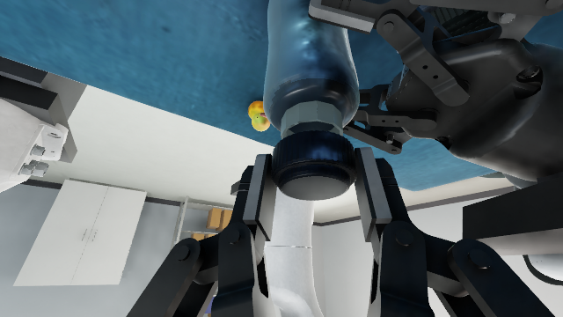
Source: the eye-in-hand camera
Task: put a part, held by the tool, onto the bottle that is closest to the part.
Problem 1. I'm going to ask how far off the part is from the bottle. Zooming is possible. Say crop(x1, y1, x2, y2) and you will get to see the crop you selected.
crop(230, 60, 400, 230)
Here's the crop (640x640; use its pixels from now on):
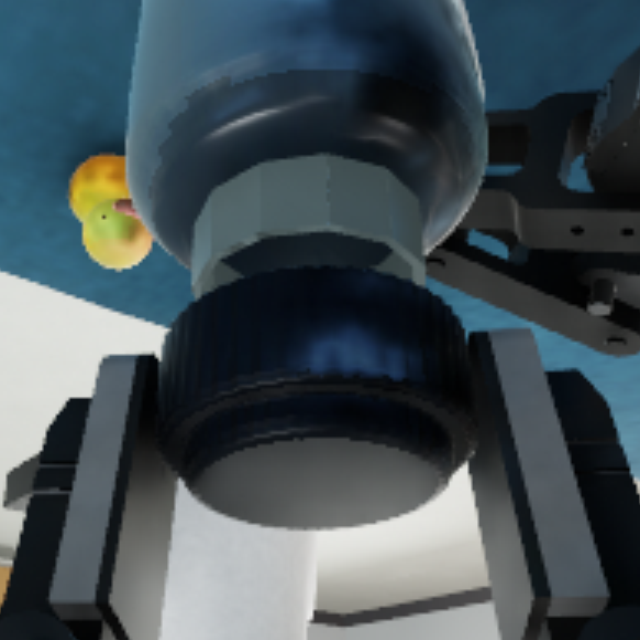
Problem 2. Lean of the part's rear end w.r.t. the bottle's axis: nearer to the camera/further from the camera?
nearer
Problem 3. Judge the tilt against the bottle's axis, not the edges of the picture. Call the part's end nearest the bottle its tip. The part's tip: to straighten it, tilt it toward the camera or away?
Toward, by 4°.
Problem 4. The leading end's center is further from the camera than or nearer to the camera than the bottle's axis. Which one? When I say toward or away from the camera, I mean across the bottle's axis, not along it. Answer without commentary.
nearer
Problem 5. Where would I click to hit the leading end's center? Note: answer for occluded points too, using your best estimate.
[309, 354]
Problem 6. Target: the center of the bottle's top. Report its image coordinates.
[307, 295]
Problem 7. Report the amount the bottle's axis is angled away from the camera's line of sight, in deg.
59
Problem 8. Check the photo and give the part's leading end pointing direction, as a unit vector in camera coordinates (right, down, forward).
[0.04, -0.87, 0.50]
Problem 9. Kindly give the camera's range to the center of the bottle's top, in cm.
12.7 cm
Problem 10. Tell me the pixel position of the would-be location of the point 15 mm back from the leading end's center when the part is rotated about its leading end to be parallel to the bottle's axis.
[313, 455]
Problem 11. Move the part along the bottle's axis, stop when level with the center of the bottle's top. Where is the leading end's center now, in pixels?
[306, 272]
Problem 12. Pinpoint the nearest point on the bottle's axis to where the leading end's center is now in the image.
[310, 374]
